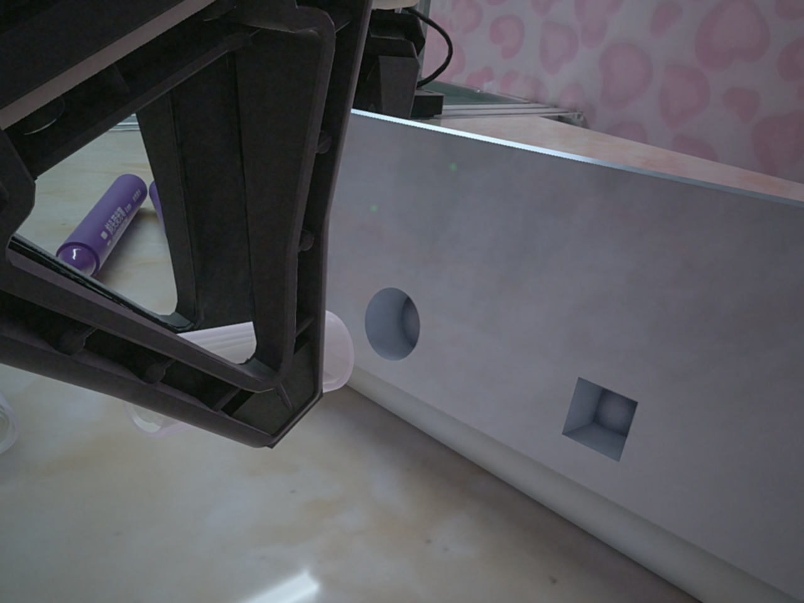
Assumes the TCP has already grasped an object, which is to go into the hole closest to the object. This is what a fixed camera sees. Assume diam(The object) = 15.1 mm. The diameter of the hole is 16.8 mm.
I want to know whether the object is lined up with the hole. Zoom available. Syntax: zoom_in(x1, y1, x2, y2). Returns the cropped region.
zoom_in(230, 210, 540, 520)
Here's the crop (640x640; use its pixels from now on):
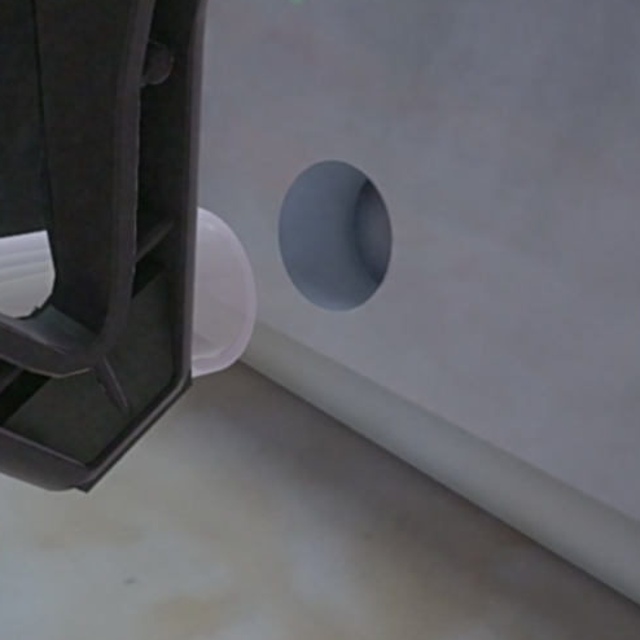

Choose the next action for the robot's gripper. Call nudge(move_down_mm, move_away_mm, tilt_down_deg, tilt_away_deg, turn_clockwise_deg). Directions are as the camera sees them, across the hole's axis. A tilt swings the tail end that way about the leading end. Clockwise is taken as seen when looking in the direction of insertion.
nudge(-3.7, 9.4, -4, -2, 0)

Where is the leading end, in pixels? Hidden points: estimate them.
(198, 289)

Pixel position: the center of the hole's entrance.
(333, 236)

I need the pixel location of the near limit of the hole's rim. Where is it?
(391, 228)

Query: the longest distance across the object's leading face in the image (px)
167 px

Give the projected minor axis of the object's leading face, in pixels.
110 px

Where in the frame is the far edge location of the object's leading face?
(145, 294)

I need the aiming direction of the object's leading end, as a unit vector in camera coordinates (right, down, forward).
[0.66, -0.11, 0.74]

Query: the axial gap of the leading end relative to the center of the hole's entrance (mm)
29.8 mm

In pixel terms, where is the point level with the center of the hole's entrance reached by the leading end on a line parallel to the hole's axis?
(402, 262)
